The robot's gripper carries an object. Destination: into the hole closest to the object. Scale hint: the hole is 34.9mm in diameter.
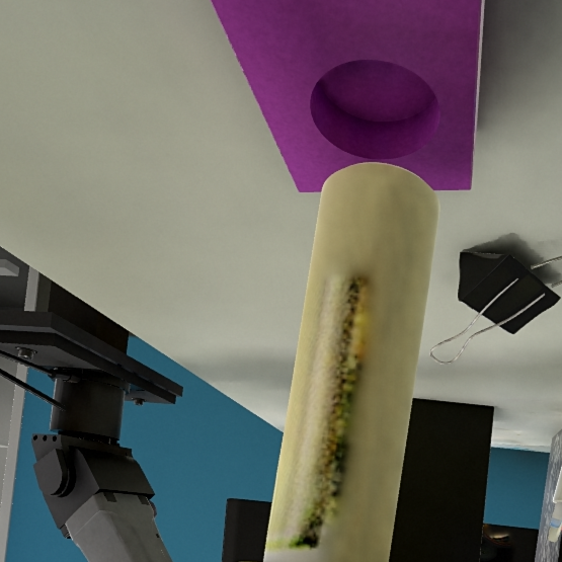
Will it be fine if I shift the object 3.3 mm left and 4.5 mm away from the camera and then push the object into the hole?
Yes. It's already straight, so go ahead.
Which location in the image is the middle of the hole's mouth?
(374, 115)
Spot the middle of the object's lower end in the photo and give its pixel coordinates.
(379, 195)
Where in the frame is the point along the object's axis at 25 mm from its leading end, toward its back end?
(369, 290)
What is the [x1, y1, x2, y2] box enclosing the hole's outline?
[310, 59, 440, 159]
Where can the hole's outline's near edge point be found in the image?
(379, 59)
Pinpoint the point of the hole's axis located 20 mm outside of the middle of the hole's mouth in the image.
(367, 187)
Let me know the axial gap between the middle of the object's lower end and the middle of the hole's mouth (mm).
24.4
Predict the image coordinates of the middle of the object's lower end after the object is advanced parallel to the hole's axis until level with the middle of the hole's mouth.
(388, 104)
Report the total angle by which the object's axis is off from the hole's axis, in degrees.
0
